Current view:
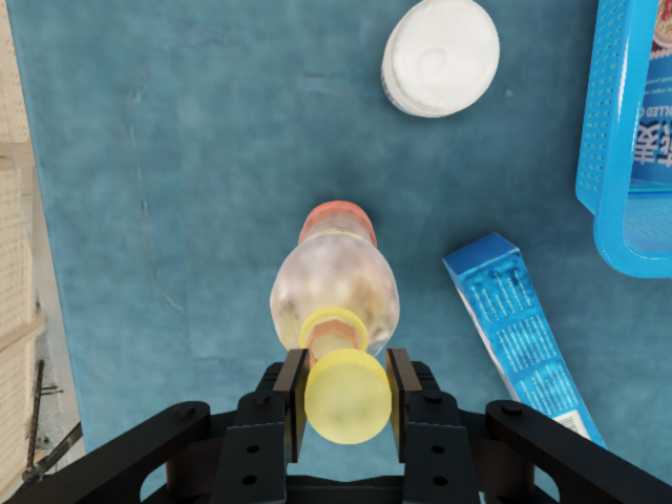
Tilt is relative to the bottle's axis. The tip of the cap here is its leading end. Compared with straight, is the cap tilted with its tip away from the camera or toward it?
It's tilted with its tip away from the camera.
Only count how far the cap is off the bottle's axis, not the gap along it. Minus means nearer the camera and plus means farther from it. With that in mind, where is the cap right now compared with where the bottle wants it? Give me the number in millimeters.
-0.9 mm
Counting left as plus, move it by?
5.8 mm
